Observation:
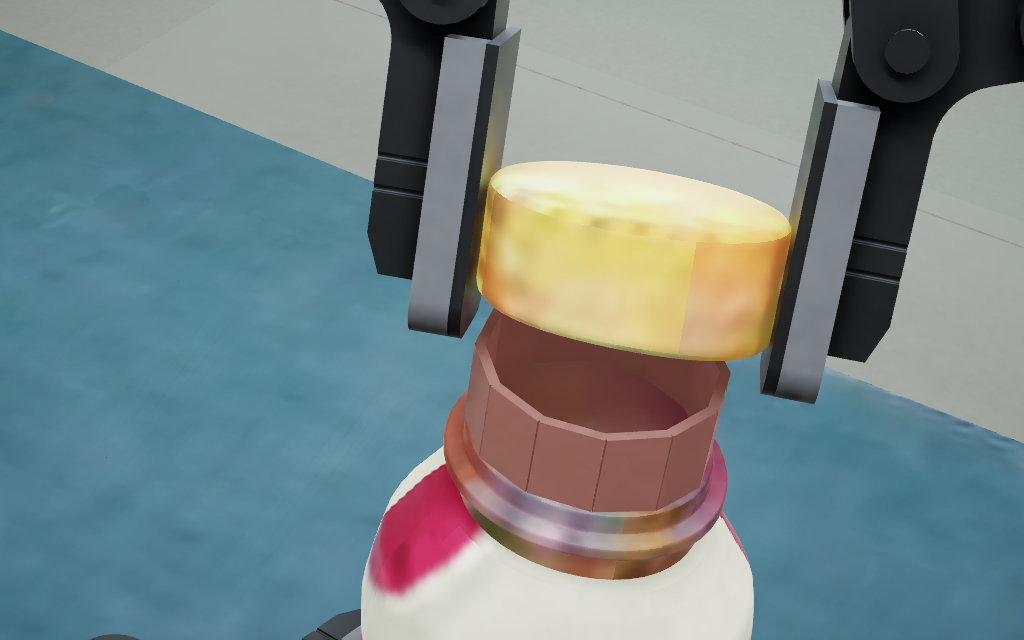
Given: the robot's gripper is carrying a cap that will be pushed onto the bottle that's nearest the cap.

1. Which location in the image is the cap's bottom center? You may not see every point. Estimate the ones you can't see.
(624, 316)
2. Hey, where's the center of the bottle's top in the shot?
(603, 357)
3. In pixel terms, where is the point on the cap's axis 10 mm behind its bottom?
(637, 242)
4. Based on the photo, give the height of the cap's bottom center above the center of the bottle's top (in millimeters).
5.6
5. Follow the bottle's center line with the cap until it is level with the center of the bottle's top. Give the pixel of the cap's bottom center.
(618, 351)
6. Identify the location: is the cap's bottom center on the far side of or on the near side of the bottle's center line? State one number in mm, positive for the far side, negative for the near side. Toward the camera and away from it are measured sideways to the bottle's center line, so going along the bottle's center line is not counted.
+2.0
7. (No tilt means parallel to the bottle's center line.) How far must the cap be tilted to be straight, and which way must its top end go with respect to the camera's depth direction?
18.4 degrees, top end toward the camera
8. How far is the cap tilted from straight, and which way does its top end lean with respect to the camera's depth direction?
18.4 degrees, top end away from the camera
